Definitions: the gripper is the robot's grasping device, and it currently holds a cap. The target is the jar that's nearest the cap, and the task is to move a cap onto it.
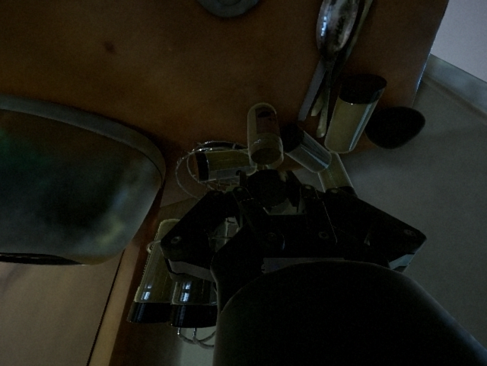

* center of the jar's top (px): (265, 154)
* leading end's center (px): (266, 185)
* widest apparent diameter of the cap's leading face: 43 px
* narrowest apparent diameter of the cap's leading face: 29 px
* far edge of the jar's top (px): (266, 164)
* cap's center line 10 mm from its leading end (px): (267, 192)
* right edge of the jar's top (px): (281, 152)
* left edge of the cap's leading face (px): (245, 187)
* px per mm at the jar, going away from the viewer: 0.6
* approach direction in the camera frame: [0.00, -0.82, 0.57]
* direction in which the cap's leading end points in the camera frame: [-0.02, -0.71, 0.70]
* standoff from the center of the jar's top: 45.0 mm
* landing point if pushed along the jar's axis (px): (263, 154)
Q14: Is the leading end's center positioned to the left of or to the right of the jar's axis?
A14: left
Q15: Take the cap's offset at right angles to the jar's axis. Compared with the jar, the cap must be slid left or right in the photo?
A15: Right
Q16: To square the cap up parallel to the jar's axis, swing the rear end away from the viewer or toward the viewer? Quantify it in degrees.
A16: 9.7° away
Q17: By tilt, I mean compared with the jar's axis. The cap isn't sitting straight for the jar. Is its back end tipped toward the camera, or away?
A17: Toward
